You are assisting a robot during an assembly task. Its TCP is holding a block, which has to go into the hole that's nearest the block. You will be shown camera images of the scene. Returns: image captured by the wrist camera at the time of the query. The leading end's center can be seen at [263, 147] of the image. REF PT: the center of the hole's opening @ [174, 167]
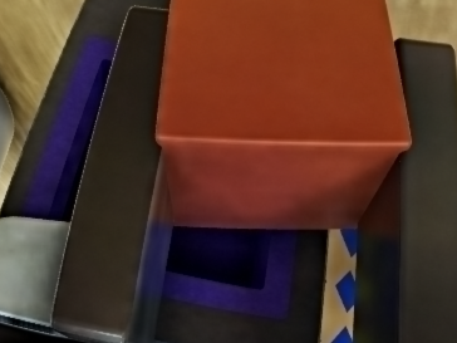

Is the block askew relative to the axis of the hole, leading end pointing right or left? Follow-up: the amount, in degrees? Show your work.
Leading end at [263, 147]
20 mm back along its center line: [278, 66]
If it were straight, that would be at [301, 70]
The difference has a component of 22.8 px left
At about 8.63 px/mm, that's 22.8 / 8.63 = 2.6 mm
Its tail end leans asin(2.6 / 20) = 7° that way, so its leading end points right
Answer: right, 7°
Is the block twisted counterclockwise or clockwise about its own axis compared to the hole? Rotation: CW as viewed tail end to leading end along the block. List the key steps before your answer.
Across its leading end, its midline runs from [174, 143] to [349, 148]
Matched to the hole, that would run from [176, 132] to [349, 159]
So it's rolled about 8° counterclockwise
Answer: counterclockwise
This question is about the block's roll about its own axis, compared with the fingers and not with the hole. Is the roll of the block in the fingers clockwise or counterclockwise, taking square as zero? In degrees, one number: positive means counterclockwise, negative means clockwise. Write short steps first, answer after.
Across its leading end, its midline runs from [174, 143] to [349, 148]
Square in the fingers, that would run from [175, 135] to [349, 156]
So it's rolled about 6° counterclockwise
Answer: 6
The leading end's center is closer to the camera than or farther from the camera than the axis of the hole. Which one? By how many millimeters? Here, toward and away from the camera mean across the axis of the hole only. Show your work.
Leading end at [263, 147], hole at [174, 167]
Gap along the axis ≈ 2.4 mm
Pushed straight in, it lands at [259, 154]
Its miss has a component of 42.1 px farther from the camera
Scale that way ≈ 6.14 px/mm
Offset = 42.1 / 6.14 = 6.9 mm
Answer: farther, 6.9 mm
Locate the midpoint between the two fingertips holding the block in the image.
[283, 76]
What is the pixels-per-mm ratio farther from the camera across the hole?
6.4
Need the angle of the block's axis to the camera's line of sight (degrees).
28°
